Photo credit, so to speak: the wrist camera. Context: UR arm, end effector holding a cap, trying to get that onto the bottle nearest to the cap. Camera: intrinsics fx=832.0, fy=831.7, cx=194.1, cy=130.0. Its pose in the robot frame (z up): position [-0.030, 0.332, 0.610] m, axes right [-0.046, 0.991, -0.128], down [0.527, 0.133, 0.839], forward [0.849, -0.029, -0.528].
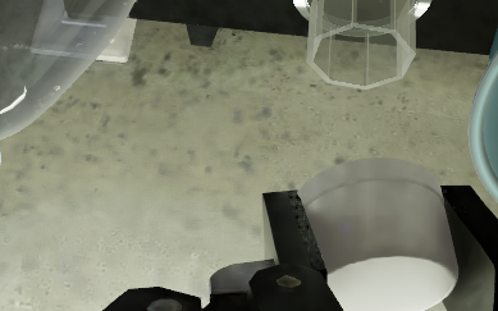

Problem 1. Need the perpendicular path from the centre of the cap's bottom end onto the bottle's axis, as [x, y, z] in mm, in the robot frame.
[-0.1, -2.1, 0.0]
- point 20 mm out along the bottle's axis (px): (357, 133)
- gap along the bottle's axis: 35 mm
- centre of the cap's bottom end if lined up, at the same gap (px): (355, 198)
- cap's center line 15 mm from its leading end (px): (377, 267)
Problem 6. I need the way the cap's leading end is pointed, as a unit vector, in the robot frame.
[0.12, -0.14, -0.98]
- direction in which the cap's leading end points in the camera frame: [-0.02, -0.78, 0.62]
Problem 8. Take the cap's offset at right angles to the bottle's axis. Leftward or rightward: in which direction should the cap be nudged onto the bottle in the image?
Leftward
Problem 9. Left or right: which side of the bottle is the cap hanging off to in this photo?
right
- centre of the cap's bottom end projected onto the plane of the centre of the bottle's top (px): (369, 59)
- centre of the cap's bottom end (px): (366, 200)
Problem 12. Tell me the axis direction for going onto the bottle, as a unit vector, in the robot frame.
[0.00, 0.00, -1.00]
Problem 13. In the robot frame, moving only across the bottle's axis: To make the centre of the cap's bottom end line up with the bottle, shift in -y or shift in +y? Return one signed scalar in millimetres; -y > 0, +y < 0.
2
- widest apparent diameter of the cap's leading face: 149 px
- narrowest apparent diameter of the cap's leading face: 79 px
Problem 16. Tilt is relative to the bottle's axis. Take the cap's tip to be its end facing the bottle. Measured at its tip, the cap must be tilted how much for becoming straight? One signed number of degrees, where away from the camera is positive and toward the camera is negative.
-5°
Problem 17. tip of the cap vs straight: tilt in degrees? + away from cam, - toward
+5°
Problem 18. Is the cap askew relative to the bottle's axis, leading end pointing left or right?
left
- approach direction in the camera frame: [0.13, -0.84, 0.53]
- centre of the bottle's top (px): (359, 58)
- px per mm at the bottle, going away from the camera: 2.8
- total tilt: 11°
